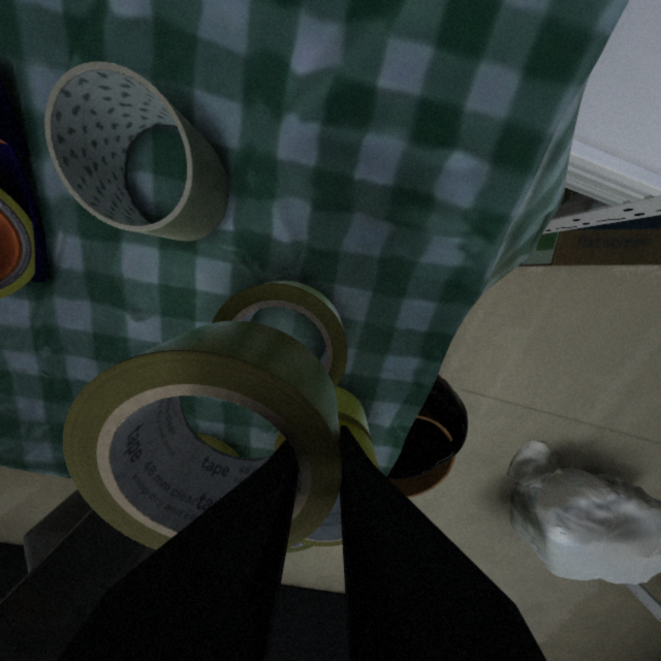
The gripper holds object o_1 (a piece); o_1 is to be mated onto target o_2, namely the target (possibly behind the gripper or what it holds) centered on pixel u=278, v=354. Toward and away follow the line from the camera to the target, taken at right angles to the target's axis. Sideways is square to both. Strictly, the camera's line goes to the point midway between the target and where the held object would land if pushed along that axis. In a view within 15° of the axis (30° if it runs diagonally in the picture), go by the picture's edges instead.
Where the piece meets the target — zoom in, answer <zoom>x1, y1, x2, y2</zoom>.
<zoom>110, 220, 400, 510</zoom>
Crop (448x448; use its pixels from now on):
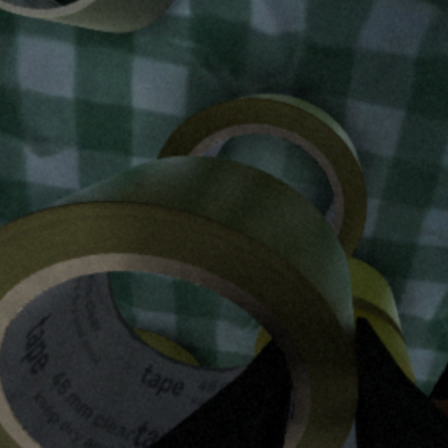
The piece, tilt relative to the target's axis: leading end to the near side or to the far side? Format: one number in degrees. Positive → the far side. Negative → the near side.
0
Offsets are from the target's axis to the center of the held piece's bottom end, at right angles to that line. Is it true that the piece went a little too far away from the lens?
Yes
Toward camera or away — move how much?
19 mm toward the camera.
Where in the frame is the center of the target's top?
[259, 207]
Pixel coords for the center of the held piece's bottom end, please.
[211, 290]
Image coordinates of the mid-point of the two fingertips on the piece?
[325, 335]
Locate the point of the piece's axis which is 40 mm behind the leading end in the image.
[156, 384]
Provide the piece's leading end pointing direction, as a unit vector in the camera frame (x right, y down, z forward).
[-0.01, -0.28, 0.96]
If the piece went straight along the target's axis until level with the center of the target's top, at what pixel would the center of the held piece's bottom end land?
[243, 235]
